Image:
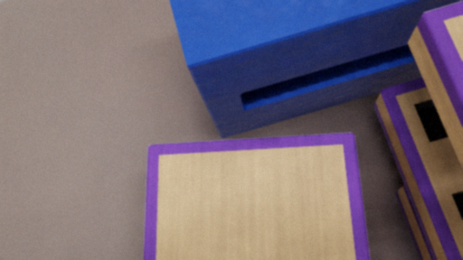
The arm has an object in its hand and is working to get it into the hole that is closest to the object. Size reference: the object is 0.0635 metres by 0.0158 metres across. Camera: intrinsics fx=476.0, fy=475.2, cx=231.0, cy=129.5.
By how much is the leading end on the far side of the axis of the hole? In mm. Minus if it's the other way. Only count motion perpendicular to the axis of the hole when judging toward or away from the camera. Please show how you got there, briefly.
Leading end at [250, 145], hole at [332, 76]
Gap along the axis ≈ 18.0 mm
Pushed straight in, it lands at [235, 94]
Its miss has a component of 13.7 px nearer to the camera
Scale that way ≈ 1.04 px/mm
Offset = 13.7 / 1.04 = 13.2 mm
Final answer: -13.2
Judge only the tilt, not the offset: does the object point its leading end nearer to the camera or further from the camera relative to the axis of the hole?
Further
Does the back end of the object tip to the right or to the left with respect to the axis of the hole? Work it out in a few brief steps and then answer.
Leading end at [250, 145]
30 mm back along its center line: [254, 241]
If it were straight, that would be at [278, 237]
The difference has a component of 22.1 px to the left
At about 3.32 px/mm, that's 22.1 / 3.32 = 6.7 mm
Its back end leans asin(6.7 / 30) = 13° that way, so its leading end points to the right
Final answer: Left
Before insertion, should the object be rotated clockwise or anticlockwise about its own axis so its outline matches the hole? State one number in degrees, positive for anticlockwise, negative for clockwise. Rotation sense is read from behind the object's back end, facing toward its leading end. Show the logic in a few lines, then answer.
Across its leading end, its midline runs from [153, 151] to [351, 139]
Matched to the hole, that would run from [153, 151] to [351, 139]
So it's rolled about 0°
Final answer: 0
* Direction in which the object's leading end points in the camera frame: [-0.03, -0.94, 0.35]
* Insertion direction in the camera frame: [-0.26, -0.92, 0.30]
